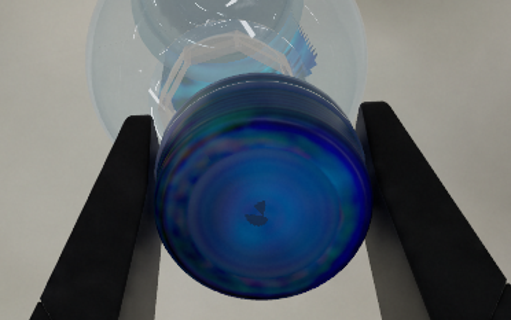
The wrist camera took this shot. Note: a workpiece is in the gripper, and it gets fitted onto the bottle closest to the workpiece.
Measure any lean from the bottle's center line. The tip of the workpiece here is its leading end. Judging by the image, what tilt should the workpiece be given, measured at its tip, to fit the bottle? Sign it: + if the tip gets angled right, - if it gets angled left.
-2°
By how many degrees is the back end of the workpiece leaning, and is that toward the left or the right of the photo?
2°, toward the left.
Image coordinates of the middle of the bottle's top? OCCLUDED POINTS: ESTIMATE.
(231, 115)
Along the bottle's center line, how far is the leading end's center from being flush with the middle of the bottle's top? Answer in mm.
21 mm
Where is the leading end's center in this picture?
(257, 165)
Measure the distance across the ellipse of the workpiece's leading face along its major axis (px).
201 px
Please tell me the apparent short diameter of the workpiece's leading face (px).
177 px
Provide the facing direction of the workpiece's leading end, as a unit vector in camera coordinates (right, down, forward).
[0.04, -0.44, 0.90]
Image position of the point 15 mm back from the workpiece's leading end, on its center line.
(262, 213)
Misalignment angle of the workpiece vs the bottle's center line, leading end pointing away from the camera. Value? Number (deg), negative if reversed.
-6
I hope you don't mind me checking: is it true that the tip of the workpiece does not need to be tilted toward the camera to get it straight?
Yes
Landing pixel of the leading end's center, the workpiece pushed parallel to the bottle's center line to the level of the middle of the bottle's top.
(250, 124)
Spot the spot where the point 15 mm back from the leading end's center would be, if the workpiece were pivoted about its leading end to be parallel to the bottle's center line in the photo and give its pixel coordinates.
(265, 204)
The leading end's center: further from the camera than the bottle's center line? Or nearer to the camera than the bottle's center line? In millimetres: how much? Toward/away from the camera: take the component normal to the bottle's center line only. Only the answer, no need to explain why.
Further, 2 mm
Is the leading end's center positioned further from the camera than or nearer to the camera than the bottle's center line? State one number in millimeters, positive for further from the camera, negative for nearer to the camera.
2
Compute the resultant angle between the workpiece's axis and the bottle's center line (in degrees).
6°
